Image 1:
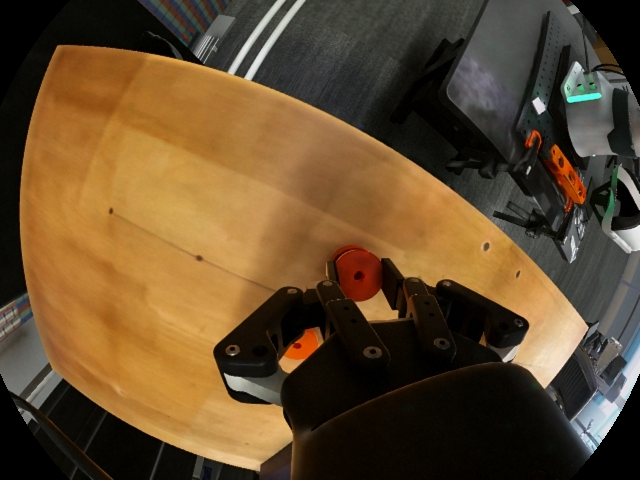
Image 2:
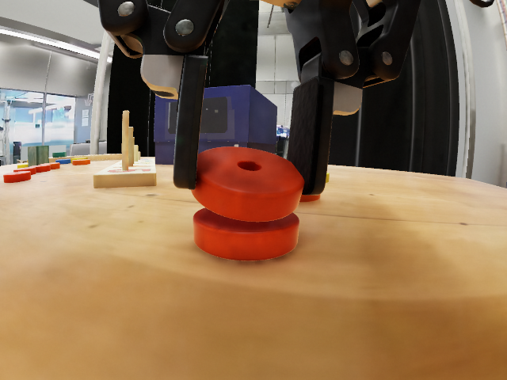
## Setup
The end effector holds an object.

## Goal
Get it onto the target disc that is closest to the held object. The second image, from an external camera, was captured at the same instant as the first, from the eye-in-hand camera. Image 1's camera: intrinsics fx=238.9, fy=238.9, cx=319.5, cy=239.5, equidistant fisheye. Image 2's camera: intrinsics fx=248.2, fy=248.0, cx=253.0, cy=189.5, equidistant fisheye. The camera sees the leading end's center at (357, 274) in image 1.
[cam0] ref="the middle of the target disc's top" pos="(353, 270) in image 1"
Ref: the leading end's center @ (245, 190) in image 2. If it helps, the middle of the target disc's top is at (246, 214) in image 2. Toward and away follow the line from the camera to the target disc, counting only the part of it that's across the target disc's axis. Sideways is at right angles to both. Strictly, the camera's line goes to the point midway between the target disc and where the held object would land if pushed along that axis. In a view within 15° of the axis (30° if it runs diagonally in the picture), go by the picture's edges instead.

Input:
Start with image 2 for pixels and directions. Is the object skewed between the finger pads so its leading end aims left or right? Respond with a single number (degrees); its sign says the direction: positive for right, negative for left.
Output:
0
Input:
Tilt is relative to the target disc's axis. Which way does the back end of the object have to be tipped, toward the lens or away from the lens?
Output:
Away from the lens
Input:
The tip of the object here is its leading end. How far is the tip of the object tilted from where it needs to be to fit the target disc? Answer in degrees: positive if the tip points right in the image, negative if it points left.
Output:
-7°
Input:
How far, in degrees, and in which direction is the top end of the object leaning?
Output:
7° to the right
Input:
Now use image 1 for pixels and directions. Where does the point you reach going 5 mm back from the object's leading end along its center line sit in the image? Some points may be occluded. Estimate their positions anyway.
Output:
(358, 275)
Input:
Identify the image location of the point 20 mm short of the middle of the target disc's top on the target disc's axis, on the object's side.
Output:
(359, 282)
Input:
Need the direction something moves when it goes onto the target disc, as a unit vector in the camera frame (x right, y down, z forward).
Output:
[-0.08, -0.29, 0.95]
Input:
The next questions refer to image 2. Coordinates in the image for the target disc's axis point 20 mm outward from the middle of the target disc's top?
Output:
(248, 156)
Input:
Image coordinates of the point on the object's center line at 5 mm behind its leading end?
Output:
(247, 177)
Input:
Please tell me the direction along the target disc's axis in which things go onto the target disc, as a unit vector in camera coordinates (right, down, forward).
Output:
[-0.03, 0.98, 0.17]
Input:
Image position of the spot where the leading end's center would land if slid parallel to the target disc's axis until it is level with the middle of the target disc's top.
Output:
(244, 215)
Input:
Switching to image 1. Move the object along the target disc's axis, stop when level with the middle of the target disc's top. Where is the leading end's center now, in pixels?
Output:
(354, 270)
